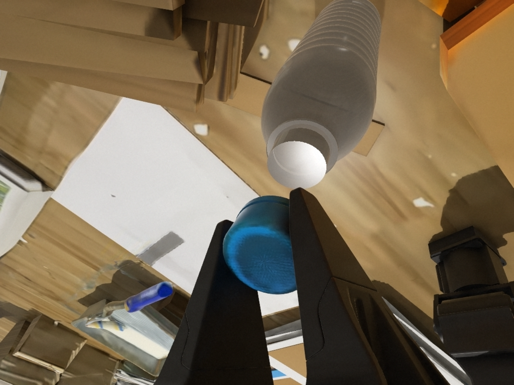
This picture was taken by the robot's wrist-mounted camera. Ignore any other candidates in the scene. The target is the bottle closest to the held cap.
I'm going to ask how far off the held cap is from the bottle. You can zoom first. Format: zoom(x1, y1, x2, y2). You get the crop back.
zoom(210, 140, 400, 330)
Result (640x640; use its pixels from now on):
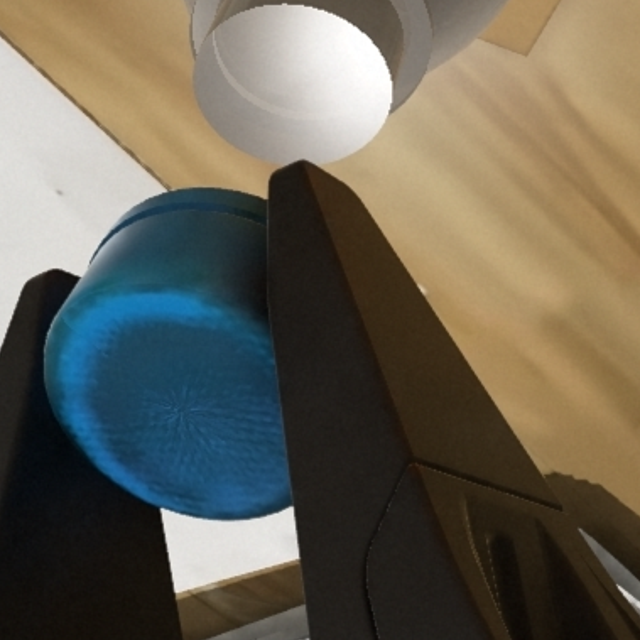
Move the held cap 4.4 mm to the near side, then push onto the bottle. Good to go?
Not yet. Tilt the held cap's back end 6.9° right and 9.1° to the far side, pivoting on its leading end. Then make that move, and guide it straight on.
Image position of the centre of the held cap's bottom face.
[229, 313]
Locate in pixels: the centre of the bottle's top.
[290, 90]
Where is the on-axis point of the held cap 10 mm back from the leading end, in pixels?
[202, 371]
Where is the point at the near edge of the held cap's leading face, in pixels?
[262, 196]
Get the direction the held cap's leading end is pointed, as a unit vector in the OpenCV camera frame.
[0.33, -0.49, 0.81]
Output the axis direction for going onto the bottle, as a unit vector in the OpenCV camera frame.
[0.24, -0.65, 0.72]
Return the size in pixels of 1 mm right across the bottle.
7.7
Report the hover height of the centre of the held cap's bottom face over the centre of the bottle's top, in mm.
35.8
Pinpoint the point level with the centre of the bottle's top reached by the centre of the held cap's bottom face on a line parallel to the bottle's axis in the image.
[281, 115]
